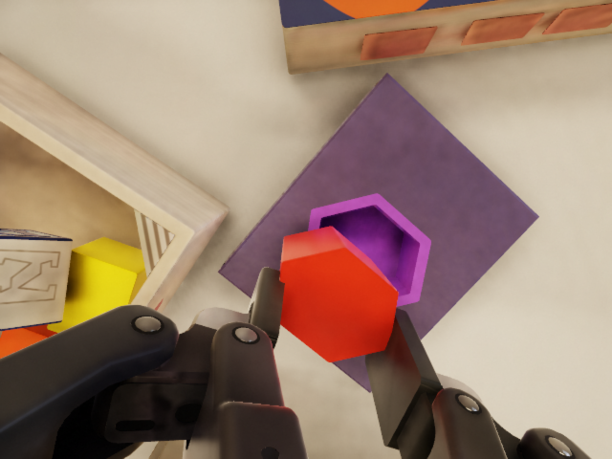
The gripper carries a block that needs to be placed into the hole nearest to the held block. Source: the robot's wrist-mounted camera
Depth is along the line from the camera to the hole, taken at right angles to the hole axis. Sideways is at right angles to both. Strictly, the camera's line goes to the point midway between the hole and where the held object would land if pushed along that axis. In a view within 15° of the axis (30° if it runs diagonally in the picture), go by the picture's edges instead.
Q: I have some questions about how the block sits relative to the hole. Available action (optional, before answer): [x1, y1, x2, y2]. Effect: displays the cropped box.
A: [130, 60, 480, 410]
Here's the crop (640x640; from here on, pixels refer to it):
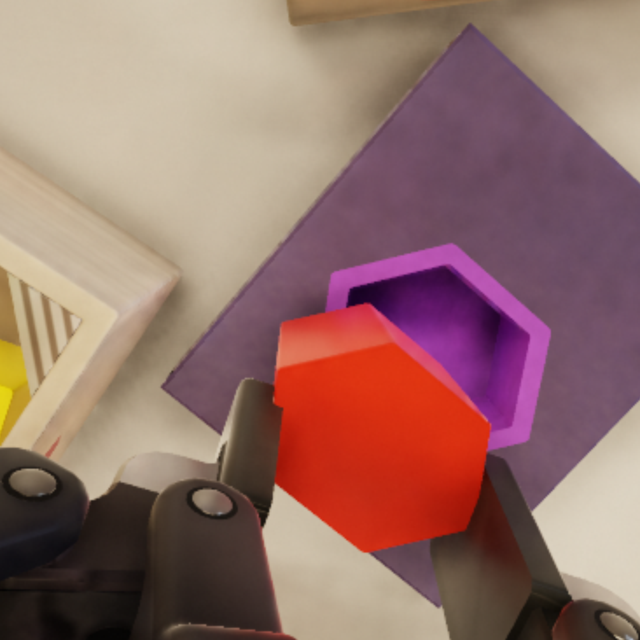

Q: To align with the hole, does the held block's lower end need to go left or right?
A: Right

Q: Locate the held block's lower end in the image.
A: (356, 384)

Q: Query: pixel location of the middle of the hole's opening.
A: (432, 358)

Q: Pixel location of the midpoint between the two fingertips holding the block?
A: (358, 466)

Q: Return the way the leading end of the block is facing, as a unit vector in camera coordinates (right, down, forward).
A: [-0.04, -0.17, 0.98]

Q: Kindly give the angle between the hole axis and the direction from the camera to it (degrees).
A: 17 degrees

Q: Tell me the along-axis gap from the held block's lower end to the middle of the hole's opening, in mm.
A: 2.4 mm

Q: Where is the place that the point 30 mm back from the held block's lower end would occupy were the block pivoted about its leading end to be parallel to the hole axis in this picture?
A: (368, 432)

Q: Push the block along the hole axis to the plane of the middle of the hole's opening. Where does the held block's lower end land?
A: (355, 381)
